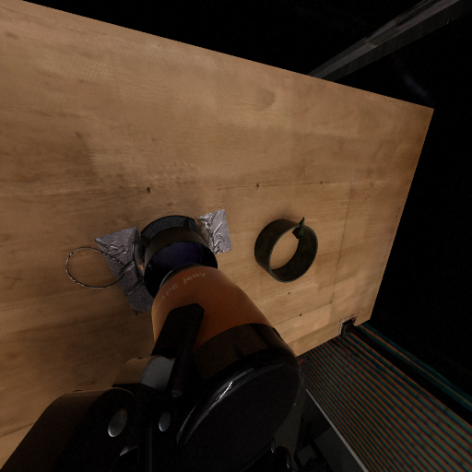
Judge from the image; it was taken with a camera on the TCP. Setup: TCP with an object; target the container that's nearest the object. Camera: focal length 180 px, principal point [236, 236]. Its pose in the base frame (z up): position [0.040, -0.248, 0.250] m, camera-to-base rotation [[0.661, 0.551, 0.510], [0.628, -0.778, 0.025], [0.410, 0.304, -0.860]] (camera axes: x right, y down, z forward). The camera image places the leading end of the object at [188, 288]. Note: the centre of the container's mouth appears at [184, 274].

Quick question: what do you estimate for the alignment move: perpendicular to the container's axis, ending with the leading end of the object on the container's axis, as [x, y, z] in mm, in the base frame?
[-2.8, 1.8, 0.0]
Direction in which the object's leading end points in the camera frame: [-0.44, -0.27, 0.86]

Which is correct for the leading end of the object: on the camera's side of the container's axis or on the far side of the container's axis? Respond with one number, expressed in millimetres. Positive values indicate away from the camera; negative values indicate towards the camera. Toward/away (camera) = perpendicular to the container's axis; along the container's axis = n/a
+3.4

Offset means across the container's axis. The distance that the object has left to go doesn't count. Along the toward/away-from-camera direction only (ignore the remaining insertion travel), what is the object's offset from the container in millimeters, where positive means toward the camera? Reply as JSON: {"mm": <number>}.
{"mm": -3.4}
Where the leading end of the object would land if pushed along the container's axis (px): [185, 276]
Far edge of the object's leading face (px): [196, 309]

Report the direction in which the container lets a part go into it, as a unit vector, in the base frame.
[0.00, 0.00, -1.00]

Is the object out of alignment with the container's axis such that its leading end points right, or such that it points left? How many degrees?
Left, 2.5 degrees

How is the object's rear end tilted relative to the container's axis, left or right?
Right
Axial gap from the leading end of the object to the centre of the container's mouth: 23.7 mm

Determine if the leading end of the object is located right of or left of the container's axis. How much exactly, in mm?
Right, 0.2 mm

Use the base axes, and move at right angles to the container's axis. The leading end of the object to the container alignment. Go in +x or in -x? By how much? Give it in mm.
-x, 2.8 mm

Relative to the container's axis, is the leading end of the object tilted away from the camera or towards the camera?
Away

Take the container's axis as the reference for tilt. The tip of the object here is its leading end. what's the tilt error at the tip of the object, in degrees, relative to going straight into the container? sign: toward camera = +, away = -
-1.5°
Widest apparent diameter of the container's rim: 72 px
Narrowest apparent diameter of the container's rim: 59 px
